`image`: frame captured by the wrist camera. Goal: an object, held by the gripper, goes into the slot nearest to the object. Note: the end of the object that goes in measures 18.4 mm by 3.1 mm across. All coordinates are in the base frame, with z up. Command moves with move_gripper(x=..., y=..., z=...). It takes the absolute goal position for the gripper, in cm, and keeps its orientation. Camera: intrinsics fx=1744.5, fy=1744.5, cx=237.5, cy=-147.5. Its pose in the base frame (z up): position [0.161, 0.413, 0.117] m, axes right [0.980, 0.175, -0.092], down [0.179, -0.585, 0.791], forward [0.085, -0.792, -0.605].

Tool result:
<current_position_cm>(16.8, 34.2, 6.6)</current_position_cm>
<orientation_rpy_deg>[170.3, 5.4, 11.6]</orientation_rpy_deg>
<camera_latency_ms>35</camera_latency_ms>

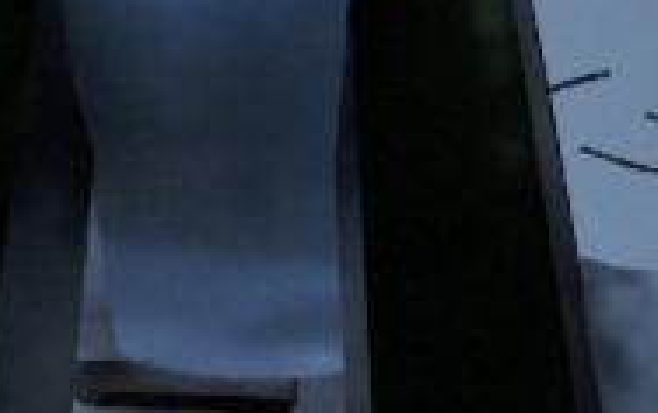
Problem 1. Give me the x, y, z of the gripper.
(16.8, 34.2, 6.6)
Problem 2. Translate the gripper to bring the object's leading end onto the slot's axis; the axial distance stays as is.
move_gripper(x=16.4, y=34.1, z=6.7)
